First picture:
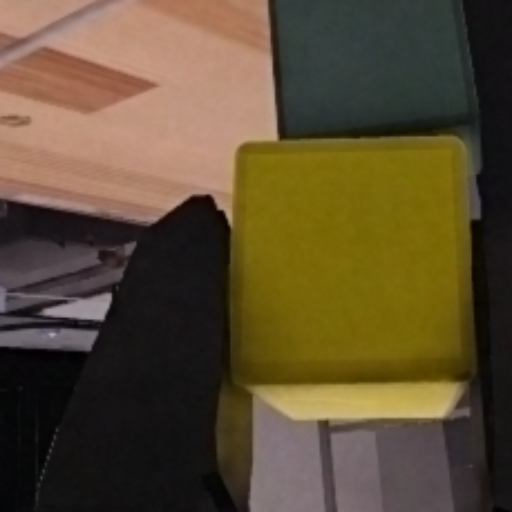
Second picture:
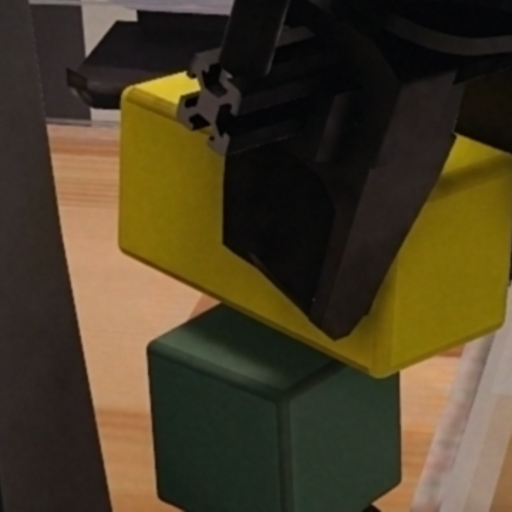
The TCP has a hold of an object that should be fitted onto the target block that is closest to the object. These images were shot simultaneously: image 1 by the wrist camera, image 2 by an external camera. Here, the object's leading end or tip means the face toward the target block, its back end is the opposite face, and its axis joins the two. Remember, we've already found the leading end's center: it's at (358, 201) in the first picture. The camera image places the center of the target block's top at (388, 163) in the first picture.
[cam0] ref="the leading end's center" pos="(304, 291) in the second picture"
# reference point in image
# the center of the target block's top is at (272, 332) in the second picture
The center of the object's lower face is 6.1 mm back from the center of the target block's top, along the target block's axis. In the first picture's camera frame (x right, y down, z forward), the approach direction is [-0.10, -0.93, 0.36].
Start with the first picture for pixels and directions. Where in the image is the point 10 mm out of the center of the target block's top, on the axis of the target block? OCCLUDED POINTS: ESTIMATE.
(396, 226)

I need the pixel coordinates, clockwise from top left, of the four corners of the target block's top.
(276, 149), (481, 120), (483, 176), (312, 199)

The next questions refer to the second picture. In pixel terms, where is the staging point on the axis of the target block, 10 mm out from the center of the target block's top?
(269, 276)

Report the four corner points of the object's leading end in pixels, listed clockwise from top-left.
(113, 254), (241, 212), (508, 331), (379, 385)

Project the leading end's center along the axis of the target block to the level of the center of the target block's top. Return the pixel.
(306, 325)

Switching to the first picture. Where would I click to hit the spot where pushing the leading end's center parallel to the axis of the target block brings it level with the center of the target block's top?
(354, 163)

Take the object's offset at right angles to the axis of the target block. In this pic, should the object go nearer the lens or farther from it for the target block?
Farther

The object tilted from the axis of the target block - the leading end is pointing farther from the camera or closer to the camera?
farther

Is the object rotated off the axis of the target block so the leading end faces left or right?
right

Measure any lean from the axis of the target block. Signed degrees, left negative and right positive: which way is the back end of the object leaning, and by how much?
-5.1°

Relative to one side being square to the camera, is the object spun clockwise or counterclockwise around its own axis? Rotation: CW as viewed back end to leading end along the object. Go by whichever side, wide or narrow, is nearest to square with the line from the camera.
counterclockwise

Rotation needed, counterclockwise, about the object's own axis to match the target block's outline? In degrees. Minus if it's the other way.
5.2

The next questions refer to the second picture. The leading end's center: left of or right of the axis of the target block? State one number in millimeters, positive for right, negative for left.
5.4
